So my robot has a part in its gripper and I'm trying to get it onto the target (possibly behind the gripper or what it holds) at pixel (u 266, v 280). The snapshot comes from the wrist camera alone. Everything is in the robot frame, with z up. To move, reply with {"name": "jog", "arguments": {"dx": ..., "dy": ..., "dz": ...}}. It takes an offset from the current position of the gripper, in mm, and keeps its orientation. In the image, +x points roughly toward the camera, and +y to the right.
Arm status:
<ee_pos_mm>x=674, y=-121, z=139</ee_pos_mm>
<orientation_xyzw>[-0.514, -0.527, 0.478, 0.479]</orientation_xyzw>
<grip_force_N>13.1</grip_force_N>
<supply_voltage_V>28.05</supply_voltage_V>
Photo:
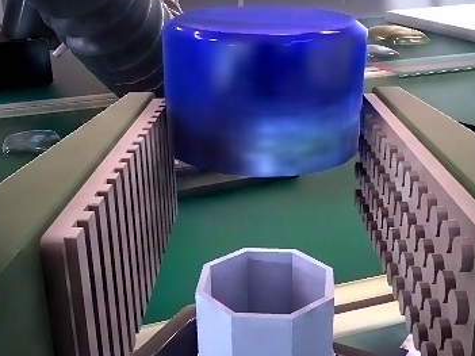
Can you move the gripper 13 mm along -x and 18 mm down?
{"name": "jog", "arguments": {"dx": -13, "dy": 0, "dz": -18}}

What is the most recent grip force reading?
13.1 N
